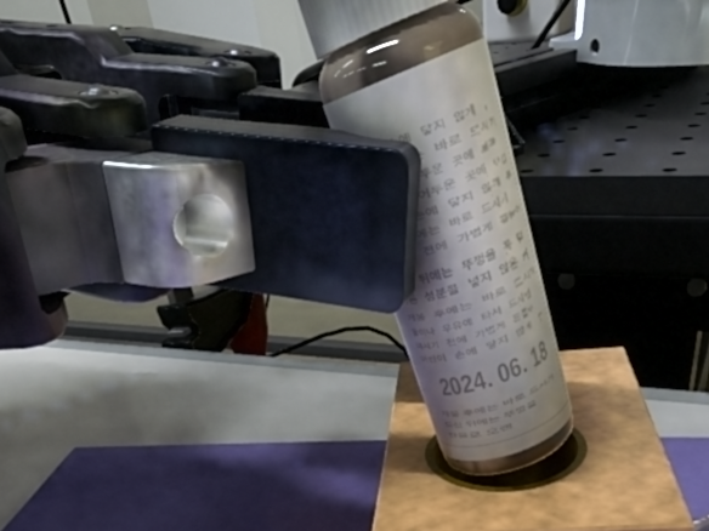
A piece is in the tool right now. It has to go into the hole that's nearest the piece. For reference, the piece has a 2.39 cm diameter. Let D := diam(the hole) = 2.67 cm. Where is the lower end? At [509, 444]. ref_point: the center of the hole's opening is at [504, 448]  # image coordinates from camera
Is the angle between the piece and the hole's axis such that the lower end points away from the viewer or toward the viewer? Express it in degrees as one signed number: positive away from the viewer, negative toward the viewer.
-4
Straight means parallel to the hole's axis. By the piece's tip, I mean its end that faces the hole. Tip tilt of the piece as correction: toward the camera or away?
As correction, the tip should be tilted 4° away from the camera.
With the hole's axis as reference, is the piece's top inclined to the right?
No
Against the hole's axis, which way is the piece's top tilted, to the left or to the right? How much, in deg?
Left, 14 degrees
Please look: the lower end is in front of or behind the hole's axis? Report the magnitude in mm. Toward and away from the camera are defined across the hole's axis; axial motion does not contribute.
In front, 3.2 mm
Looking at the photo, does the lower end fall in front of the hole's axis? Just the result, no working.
Yes
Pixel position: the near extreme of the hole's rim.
[505, 487]
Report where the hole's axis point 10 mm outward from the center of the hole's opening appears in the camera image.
[503, 398]
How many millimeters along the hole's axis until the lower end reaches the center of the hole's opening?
2.5 mm
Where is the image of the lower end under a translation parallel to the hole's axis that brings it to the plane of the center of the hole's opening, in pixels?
[510, 456]
